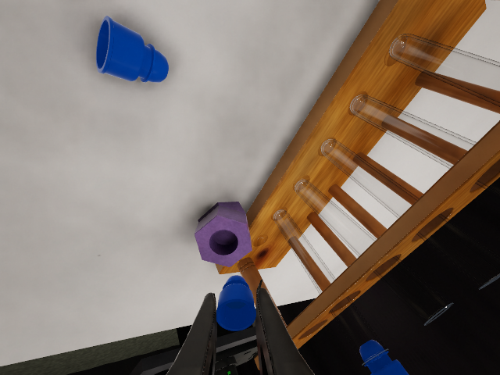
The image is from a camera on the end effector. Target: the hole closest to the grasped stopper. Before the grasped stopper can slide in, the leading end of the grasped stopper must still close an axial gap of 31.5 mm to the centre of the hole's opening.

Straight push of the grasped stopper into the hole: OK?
Not yet. Shift the grasped stopper 7.9 mm left and 2.1 mm towards the camera. Then guide it straight in.
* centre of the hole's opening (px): [223, 242]
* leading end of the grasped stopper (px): [236, 281]
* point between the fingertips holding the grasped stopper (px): [236, 299]
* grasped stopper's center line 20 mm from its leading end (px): [236, 315]
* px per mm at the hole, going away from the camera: 1.4
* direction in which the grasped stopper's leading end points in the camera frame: [-0.06, -0.29, 0.96]
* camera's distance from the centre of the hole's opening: 14.3 cm
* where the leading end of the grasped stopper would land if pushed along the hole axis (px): [236, 246]
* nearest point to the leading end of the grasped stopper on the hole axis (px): [219, 277]
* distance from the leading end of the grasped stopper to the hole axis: 8.2 mm
